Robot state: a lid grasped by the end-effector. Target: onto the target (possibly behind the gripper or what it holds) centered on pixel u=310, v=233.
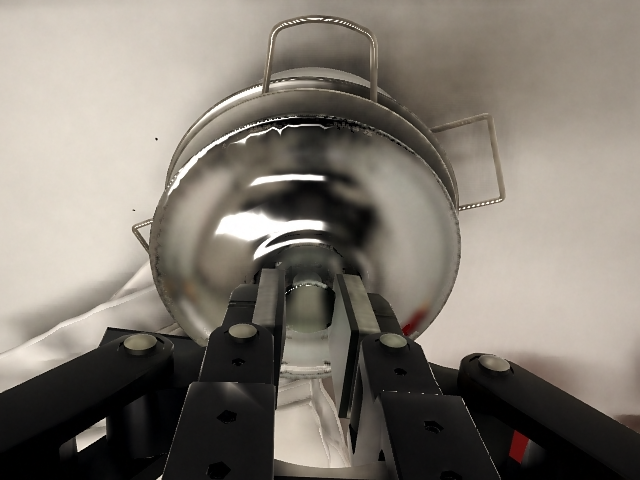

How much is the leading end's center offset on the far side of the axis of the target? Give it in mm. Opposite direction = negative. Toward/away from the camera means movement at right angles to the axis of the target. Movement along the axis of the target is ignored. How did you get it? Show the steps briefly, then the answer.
Leading end at [306, 267], target at [310, 233]
Gap along the axis ≈ 16.4 mm
Pushed straight on, it lands at [309, 236]
Its miss has a component of 3.4 px further from the camera
Scale that way ≈ 2.38 px/mm
Offset = 3.4 / 2.38 = 1.4 mm
Answer: 1.4
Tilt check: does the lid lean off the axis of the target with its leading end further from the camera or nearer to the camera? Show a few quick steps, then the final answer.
Leading end at [306, 267]
20 mm back along its center line: [307, 306]
If it were straight, that would be at [303, 312]
The difference has a component of 5.7 px nearer to the camera
At about 2.58 px/mm, that's 5.7 / 2.58 = 2.2 mm
Its back end leans asin(2.2 / 20) = 6° that way, so its leading end points further from the camera
Answer: Further
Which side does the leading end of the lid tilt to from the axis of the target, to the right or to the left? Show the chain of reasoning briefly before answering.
Leading end at [306, 267]
20 mm back along its center line: [307, 306]
If it were straight, that would be at [303, 312]
The difference has a component of 4.2 px to the right
At about 3.58 px/mm, that's 4.2 / 3.58 = 1.2 mm
Its back end leans asin(1.2 / 20) = 3° that way, so its leading end points to the left
Answer: Left
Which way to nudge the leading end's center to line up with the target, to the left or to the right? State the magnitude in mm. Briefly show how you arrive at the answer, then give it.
Leading end at [306, 267], target at [310, 233]
Gap along the axis ≈ 16.4 mm
Pushed straight on, it lands at [309, 236]
Its miss has a component of 0.4 px to the left
Scale that way ≈ 2.93 px/mm
Offset = 0.4 / 2.93 = 0.1 mm
Answer: Right, 0.1 mm
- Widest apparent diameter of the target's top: 293 px
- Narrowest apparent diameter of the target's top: 243 px
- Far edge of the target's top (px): [301, 333]
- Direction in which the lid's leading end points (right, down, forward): [-0.04, -0.50, 0.86]
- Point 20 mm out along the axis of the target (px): [307, 270]
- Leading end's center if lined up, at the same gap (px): [307, 263]
